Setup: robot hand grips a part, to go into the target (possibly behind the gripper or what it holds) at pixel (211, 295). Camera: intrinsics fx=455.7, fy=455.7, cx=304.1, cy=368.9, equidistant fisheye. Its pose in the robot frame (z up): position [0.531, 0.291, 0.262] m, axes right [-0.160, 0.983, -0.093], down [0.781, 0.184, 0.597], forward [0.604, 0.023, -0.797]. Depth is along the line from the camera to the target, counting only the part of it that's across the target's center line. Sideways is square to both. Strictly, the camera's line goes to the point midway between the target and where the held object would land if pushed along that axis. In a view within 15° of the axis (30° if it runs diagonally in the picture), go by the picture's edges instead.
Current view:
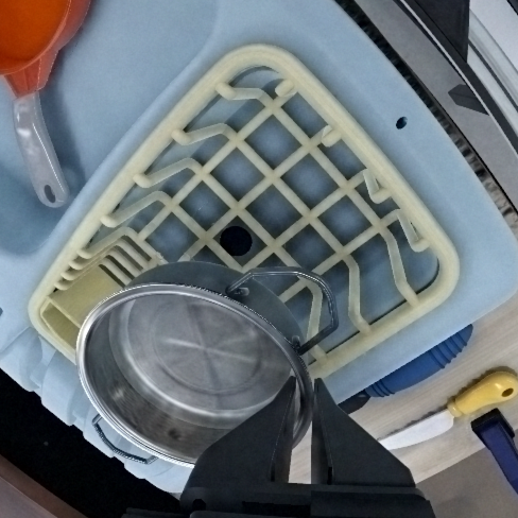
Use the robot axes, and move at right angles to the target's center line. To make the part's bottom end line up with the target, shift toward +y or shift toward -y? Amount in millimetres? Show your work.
Move to the right ≈ -9.1 mm, along [0.35, 0.94, 0.00]
Move away from the viewer ≈ -19.6 mm, along [0.94, -0.35, 0.00]
y: -9.1 × 0.94 + -19.6 × -0.35 = -1.7 mm
So: -y, 1.7 mm

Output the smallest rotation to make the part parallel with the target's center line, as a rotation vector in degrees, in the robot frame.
[0, -3, 0]

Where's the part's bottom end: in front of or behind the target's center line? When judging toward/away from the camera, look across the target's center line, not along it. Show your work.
Leading end at (207, 347), target at (211, 295)
Gap along the axis ≈ 9.4 mm
Pushed straight in, it lands at (212, 336)
Its miss has a component of 35.9 px away from the viewer
Scale that way ≈ 1.83 px/mm
Offset = 35.9 / 1.83 = 19.6 mm
So: Behind

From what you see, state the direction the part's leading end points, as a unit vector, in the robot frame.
[-0.06, 0.00, -1.00]

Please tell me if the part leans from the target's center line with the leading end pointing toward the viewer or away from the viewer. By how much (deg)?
Toward, 3 degrees

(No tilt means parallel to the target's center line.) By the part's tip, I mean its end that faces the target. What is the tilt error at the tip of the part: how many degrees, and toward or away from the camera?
3° toward the camera

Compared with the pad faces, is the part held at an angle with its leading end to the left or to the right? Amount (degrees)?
Right, 4 degrees

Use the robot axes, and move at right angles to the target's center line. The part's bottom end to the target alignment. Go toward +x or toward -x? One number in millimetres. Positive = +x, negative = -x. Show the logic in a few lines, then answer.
Move to the right ≈ -9.1 mm, along [0.35, 0.94, 0.00]
Move away from the viewer ≈ -19.6 mm, along [0.94, -0.35, 0.00]
x: -9.1 × 0.35 + -19.6 × 0.94 = -21.6 mm
So: -21.6

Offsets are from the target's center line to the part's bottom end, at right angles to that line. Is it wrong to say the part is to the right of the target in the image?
No

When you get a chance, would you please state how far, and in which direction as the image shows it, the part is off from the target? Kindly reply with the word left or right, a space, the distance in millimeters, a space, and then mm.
right 9.1 mm
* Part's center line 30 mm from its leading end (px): (188, 393)
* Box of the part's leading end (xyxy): [119, 261, 303, 416]
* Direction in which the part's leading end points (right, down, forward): [0.10, -0.64, 0.76]
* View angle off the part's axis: 41 degrees
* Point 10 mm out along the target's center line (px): (205, 306)
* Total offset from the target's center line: 21.6 mm
